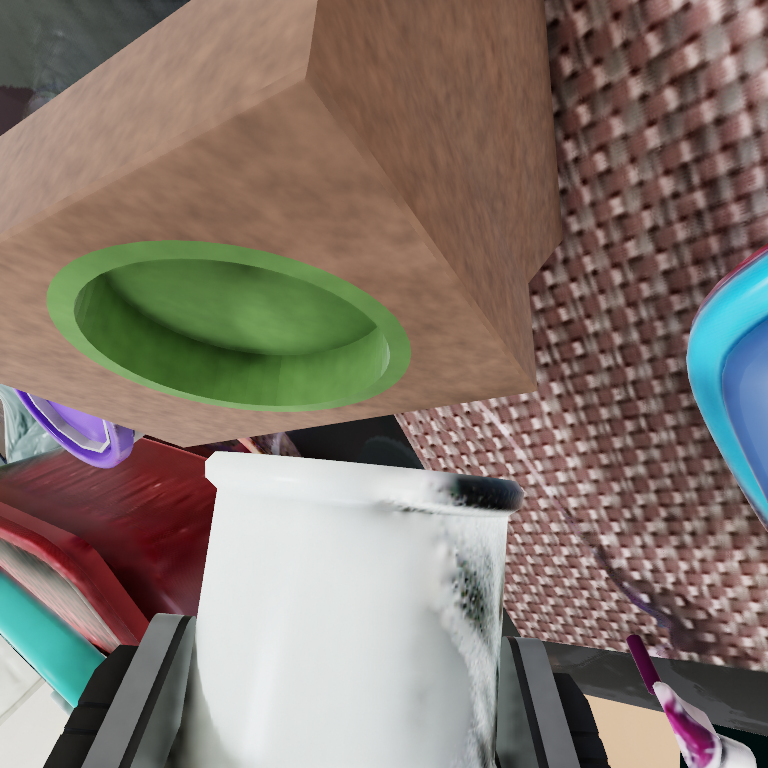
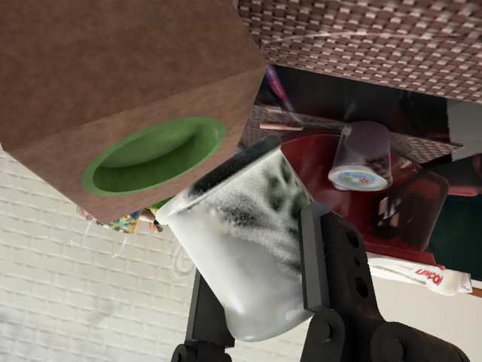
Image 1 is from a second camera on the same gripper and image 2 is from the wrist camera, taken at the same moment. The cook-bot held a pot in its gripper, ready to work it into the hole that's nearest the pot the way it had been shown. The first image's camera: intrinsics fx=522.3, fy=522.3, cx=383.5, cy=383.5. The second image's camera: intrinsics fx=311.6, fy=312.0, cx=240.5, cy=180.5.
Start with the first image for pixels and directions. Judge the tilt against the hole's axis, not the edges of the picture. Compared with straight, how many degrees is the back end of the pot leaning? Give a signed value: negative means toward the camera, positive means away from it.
+13.9°
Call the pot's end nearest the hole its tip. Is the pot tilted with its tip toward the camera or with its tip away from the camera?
It's tilted 13.9° with its tip toward the camera.
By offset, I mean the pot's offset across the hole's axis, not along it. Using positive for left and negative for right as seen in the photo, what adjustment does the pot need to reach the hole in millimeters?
+29.7 mm
